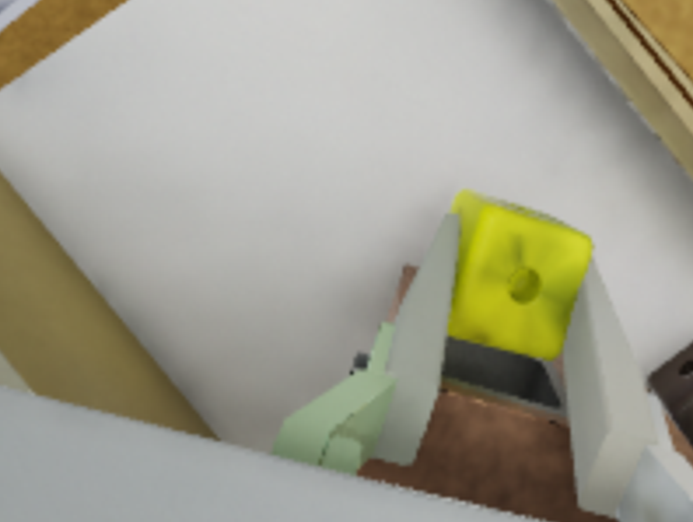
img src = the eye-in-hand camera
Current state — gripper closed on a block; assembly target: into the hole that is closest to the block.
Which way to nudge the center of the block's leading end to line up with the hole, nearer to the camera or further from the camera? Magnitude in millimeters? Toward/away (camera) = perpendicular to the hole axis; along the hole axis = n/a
Can't tell exactly from this view: somewhere between 6 mm nearer and 8 mm further. A closer look or another angle would help.
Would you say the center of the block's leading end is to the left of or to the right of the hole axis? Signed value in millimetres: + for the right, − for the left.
-5
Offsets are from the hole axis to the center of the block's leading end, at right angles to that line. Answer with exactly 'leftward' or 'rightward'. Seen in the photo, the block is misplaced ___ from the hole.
leftward
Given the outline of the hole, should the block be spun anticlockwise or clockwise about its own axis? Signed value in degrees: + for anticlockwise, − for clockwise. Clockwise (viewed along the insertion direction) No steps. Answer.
-11.8
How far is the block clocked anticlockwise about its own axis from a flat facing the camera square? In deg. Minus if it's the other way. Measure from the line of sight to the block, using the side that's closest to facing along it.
22.1
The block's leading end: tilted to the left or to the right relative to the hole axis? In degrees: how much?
left, 0.6 degrees
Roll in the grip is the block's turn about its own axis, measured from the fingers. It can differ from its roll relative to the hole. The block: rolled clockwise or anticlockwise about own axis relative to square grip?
anticlockwise
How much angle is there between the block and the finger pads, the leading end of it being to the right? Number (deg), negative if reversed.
-2.3
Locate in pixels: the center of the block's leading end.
(485, 329)
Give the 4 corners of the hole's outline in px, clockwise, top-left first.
(431, 327), (541, 360), (564, 411), (432, 372)
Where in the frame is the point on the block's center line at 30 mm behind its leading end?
(519, 226)
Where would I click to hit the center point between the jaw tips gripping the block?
(510, 257)
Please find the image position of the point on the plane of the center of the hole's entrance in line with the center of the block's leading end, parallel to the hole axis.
(474, 364)
